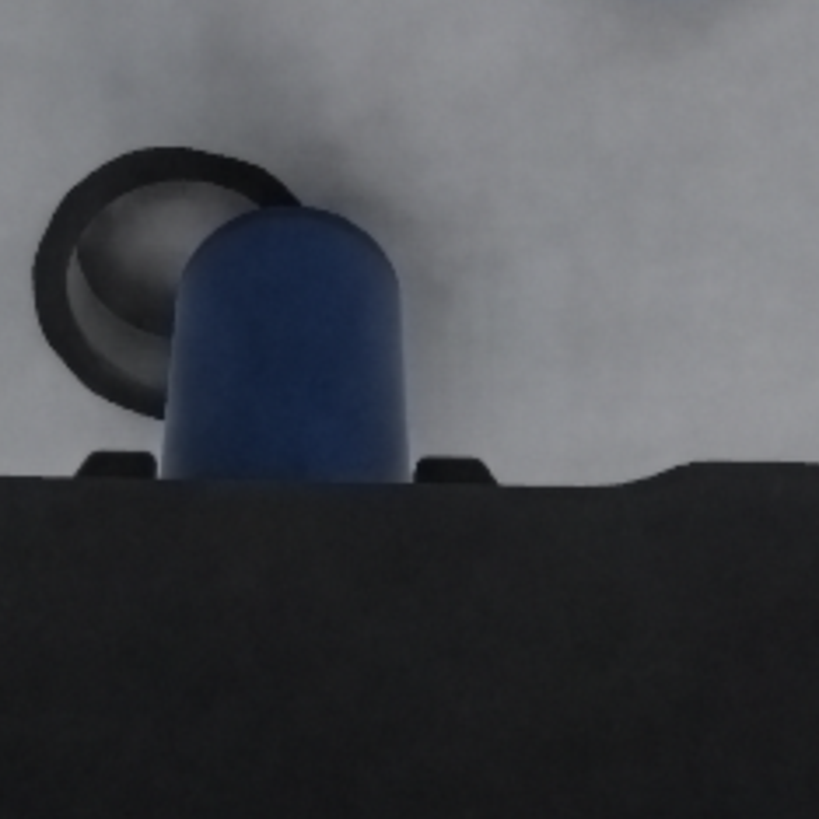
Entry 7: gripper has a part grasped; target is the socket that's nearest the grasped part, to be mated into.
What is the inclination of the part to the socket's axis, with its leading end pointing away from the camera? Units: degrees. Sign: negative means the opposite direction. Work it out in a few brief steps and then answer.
Leading end at (289, 303)
20 mm back along its center line: (285, 449)
If it were straight, that would be at (285, 446)
The difference has a component of 3.7 px further from the camera
At about 13.69 px/mm, that's 3.7 / 13.69 = 0.3 mm
Its tail end leans asin(0.3 / 20) = 1° that way, so its leading end points nearer to the camera
Answer: -1
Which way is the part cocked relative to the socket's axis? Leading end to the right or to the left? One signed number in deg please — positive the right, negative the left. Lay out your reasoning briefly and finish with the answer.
Leading end at (289, 303)
20 mm back along its center line: (285, 449)
If it were straight, that would be at (285, 446)
The difference has a component of 0.1 px to the right
At about 15.36 px/mm, that's 0.1 / 15.36 = 0.0 mm
Its tail end leans asin(0.0 / 20) = 0° that way
Answer: 0
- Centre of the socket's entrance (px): (183, 287)
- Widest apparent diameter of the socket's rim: 234 px
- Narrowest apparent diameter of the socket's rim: 211 px
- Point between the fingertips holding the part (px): (263, 520)
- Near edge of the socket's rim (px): (189, 179)
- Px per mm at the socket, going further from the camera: 12.4
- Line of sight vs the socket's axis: 27°
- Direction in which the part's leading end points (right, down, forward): [-0.02, -0.30, 0.95]
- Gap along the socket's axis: 5.3 mm
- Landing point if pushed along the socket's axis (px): (290, 269)
